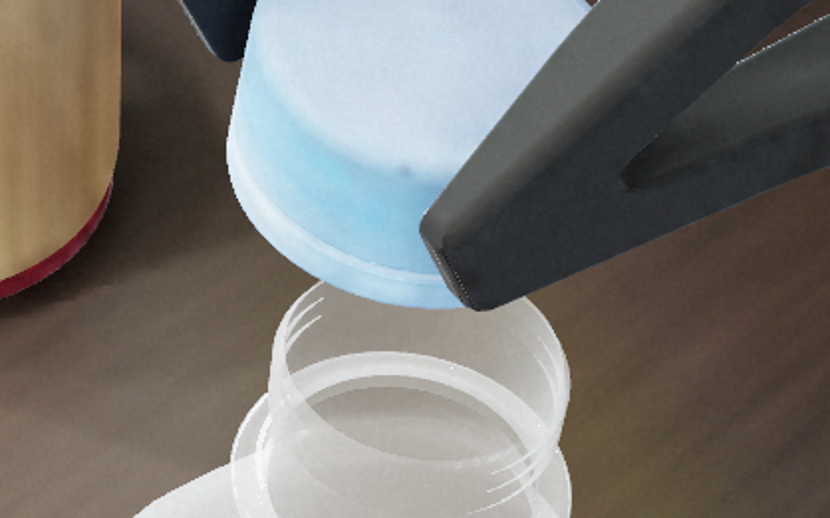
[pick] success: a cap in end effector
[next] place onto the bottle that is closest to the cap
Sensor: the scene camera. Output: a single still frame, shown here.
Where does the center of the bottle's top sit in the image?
[425, 358]
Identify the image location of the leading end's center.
[405, 177]
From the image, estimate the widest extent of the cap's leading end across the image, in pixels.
363 px
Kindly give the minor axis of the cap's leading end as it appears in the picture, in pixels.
251 px
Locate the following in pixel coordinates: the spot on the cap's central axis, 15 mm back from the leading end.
[440, 46]
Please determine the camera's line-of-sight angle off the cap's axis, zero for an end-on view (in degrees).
46°
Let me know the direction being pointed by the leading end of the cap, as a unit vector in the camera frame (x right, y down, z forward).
[-0.20, 0.61, 0.77]
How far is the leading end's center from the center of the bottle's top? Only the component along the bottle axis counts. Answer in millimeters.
20 mm
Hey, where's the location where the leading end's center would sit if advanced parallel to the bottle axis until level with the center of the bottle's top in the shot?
[375, 343]
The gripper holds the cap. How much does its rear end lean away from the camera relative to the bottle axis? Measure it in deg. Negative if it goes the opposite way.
-2
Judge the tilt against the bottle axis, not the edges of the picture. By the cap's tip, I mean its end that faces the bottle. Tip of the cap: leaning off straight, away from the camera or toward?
Away
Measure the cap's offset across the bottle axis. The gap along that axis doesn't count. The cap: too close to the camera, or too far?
Too far
